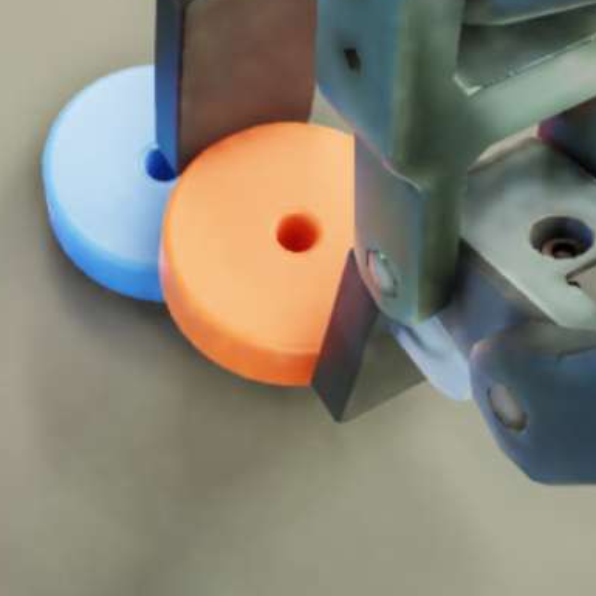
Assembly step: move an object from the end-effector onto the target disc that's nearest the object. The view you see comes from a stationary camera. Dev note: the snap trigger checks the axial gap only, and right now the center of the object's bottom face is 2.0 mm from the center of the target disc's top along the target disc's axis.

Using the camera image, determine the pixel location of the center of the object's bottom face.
[285, 271]

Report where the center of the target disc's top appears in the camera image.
[163, 163]

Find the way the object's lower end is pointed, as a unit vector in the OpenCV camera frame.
[-0.06, 0.46, 0.89]

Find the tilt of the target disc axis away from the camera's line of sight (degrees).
33 deg

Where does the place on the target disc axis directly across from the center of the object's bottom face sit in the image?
[163, 155]

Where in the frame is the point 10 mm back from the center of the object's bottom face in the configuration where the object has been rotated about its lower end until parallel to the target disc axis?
[291, 234]

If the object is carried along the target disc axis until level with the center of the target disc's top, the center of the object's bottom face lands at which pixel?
[284, 278]

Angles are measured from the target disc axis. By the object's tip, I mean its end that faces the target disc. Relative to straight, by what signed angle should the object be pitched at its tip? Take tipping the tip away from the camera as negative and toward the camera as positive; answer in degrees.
-2°

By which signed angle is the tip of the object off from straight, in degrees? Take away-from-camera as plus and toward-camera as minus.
-2°

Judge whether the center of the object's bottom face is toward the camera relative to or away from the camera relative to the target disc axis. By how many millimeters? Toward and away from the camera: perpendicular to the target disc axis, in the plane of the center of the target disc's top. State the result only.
Toward, 17.2 mm

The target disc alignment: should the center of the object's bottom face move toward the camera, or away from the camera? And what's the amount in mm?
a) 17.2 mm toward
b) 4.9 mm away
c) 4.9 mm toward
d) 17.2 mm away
d

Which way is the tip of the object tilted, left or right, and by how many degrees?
Left, 3 degrees
